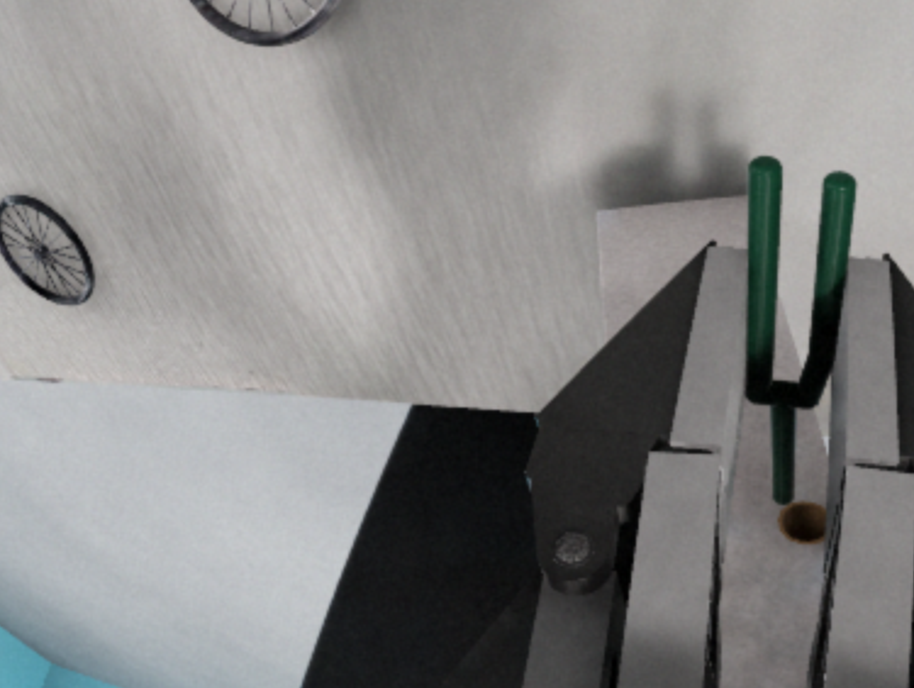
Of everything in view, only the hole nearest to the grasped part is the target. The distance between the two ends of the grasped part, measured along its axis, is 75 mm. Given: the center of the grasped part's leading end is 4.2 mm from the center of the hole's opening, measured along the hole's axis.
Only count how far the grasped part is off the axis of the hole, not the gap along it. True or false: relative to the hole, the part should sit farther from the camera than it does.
False

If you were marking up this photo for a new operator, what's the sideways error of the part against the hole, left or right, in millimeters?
Left, 5.1 mm

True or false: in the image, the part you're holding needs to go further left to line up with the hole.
False

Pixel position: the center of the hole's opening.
[805, 522]

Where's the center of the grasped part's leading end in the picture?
[783, 498]

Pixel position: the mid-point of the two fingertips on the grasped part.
[793, 325]

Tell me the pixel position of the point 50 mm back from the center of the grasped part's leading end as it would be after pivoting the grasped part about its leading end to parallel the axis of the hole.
[799, 307]

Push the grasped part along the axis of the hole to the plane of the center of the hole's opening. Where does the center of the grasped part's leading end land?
[781, 509]
